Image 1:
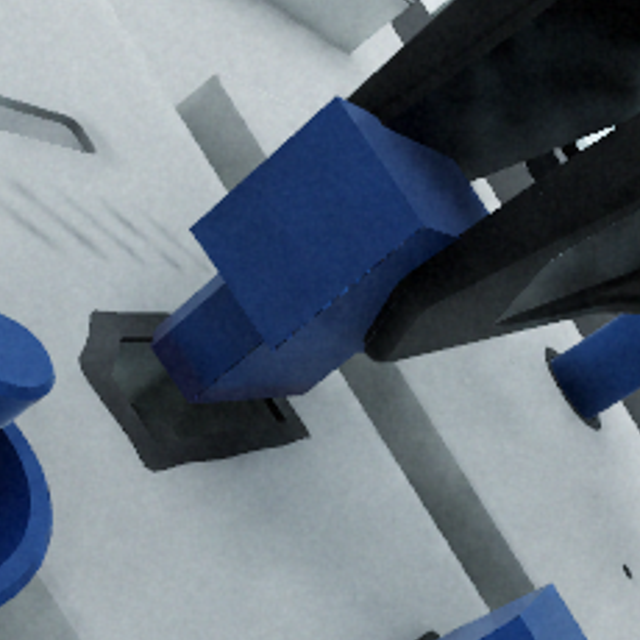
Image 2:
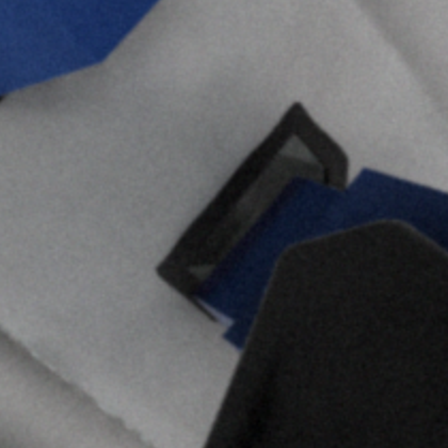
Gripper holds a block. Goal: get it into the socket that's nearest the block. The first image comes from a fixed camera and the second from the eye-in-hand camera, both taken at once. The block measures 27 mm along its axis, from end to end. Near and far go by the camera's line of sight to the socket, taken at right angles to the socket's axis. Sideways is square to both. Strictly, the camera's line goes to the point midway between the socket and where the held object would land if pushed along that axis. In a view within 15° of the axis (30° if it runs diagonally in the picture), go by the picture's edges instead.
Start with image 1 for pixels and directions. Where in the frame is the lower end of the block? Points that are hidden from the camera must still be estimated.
x=228, y=364
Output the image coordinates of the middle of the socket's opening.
x=198, y=384
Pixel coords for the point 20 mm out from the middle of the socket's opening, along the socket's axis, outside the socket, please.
x=367, y=261
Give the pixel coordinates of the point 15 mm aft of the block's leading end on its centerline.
x=344, y=268
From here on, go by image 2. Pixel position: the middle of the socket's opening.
x=269, y=225
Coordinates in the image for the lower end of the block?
x=265, y=256
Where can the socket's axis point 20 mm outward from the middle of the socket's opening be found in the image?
x=389, y=276
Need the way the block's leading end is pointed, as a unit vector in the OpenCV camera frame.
[-0.53, -0.07, 0.85]
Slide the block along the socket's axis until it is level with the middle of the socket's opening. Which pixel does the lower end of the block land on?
x=256, y=252
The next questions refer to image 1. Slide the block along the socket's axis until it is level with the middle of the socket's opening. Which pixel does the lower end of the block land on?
x=215, y=374
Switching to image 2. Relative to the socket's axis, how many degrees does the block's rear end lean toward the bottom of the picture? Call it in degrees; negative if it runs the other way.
0.3
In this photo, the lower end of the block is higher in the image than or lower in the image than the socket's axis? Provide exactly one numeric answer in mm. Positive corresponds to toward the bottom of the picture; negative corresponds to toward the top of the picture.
3
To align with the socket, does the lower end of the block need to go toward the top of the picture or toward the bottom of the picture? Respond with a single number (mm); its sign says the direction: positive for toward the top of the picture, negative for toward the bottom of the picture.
3
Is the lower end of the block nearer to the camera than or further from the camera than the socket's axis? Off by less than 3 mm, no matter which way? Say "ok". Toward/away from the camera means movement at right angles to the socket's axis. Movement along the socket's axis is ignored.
ok
